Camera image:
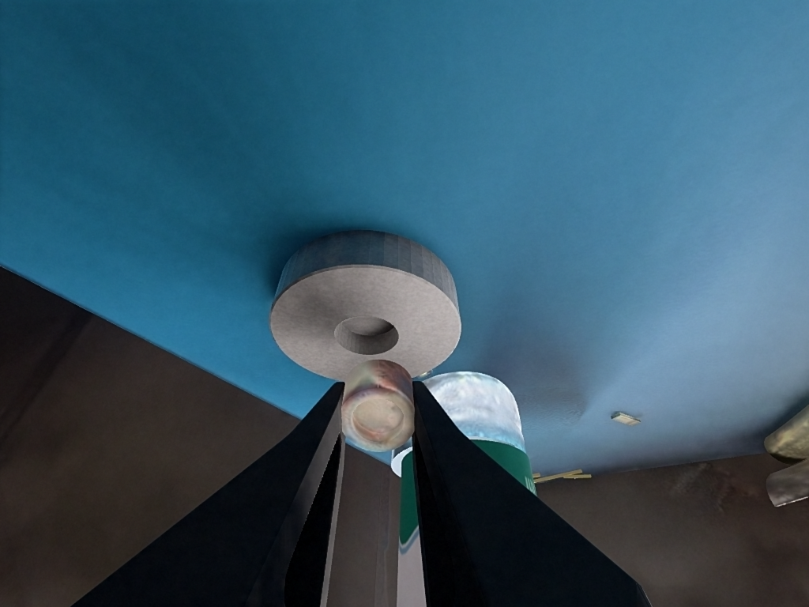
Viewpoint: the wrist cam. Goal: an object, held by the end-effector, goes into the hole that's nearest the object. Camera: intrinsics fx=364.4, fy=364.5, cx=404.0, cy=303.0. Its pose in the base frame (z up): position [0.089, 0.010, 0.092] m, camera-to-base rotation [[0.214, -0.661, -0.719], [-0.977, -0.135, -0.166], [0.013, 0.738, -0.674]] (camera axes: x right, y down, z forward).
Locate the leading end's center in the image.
(379, 387)

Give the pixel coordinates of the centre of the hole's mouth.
(366, 336)

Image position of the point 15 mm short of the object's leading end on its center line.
(377, 420)

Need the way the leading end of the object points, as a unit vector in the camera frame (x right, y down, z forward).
[-0.03, -0.41, 0.91]

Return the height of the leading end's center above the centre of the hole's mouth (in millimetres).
20 mm

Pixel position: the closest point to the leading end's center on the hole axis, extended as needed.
(363, 386)

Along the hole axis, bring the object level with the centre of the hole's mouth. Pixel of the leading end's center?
(381, 338)

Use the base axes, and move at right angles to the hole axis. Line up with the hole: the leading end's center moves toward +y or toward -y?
+y

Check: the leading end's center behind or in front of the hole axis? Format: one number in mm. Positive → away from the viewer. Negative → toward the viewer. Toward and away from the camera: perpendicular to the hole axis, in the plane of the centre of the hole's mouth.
0

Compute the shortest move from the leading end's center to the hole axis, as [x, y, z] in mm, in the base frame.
[-0.2, 5.1, 0.0]

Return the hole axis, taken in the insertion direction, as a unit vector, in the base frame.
[0.00, 0.00, -1.00]

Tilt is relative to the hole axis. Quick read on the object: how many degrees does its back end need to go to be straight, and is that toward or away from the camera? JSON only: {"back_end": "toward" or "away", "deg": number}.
{"back_end": "away", "deg": 23}

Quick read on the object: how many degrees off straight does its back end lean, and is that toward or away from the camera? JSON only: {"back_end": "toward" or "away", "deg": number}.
{"back_end": "toward", "deg": 23}
